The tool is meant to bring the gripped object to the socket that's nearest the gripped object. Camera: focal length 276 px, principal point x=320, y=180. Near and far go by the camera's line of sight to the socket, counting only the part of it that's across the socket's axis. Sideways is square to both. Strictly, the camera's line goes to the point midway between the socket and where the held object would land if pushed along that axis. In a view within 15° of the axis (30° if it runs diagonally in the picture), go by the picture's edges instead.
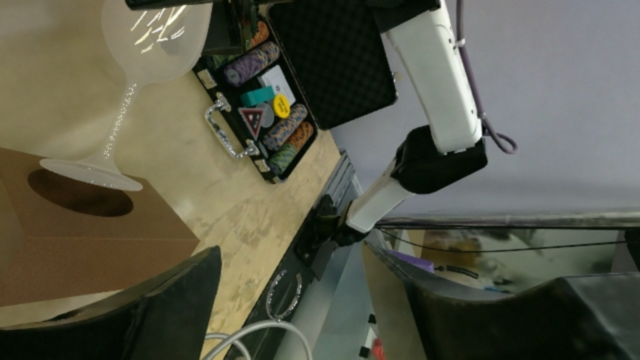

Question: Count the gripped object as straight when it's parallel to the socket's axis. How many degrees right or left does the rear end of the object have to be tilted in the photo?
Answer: 7° right.
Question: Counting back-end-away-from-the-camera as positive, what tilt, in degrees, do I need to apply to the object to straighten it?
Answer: -14 degrees
